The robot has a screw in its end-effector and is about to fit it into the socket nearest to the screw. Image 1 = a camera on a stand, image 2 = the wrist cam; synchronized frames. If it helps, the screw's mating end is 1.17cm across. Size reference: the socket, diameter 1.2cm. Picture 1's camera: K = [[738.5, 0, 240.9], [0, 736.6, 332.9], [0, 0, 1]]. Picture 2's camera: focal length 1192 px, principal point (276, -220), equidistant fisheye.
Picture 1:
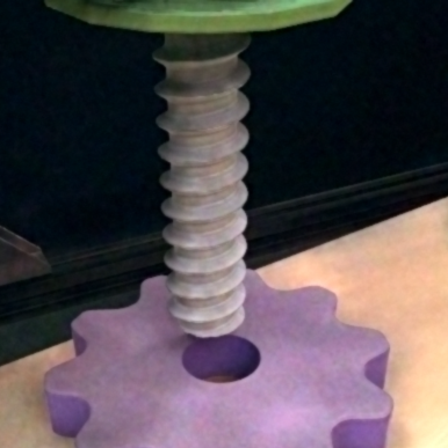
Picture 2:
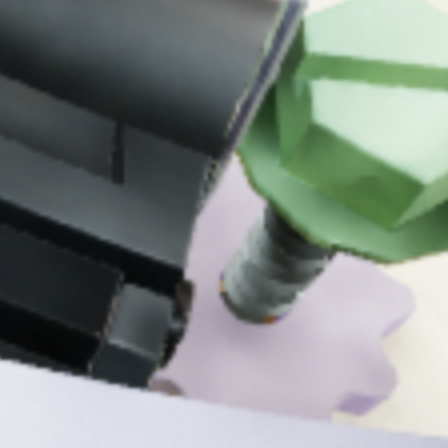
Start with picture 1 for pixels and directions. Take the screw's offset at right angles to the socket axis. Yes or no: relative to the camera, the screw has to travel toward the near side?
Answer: Yes

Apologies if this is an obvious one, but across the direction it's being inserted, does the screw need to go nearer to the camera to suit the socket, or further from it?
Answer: nearer

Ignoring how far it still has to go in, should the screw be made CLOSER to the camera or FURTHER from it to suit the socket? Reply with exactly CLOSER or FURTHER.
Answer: CLOSER

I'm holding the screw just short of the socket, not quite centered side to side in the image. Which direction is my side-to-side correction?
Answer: Rightward.

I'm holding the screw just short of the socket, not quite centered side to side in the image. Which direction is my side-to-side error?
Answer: Leftward.
